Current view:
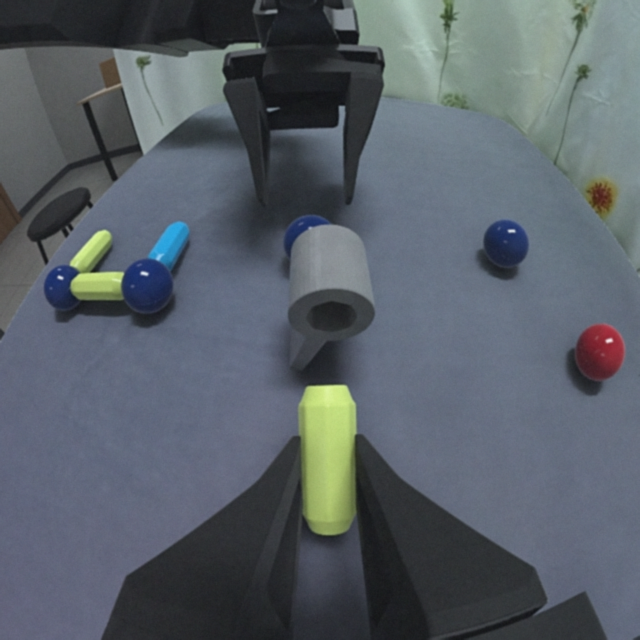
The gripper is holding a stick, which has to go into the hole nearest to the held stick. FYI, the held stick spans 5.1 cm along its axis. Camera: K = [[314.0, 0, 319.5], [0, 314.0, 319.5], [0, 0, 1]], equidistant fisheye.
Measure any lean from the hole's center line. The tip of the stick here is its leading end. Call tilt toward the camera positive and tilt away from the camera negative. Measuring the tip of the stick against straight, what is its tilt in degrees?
+23°
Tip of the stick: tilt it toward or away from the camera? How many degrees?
Away, 23°
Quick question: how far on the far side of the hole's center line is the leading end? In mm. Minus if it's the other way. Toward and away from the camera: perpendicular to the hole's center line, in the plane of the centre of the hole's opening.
-0.2
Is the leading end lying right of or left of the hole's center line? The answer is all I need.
left
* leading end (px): (326, 385)
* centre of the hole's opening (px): (331, 317)
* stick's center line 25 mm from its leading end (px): (328, 458)
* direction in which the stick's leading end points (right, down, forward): [-0.02, -0.97, 0.22]
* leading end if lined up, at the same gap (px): (335, 385)
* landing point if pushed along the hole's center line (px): (324, 317)
